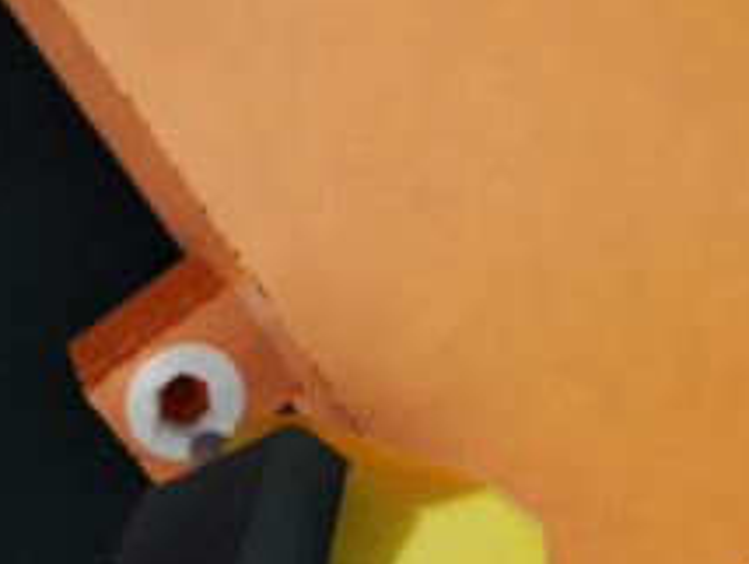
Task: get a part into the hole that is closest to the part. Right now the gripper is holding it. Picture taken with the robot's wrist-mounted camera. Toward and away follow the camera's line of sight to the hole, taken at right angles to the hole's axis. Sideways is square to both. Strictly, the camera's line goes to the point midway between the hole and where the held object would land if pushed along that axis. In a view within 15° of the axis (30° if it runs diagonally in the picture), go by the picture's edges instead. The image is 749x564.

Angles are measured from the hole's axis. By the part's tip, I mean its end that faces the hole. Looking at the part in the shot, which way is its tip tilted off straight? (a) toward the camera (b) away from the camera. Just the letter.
b
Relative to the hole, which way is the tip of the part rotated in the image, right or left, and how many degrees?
Left, 12 degrees
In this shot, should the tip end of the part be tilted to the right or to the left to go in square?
It should be tilted to the right.
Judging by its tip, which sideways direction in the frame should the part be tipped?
Right
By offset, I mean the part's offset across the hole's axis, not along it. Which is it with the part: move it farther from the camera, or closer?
Move it closer to the camera, 4.7 mm.
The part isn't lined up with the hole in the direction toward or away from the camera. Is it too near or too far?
Too far
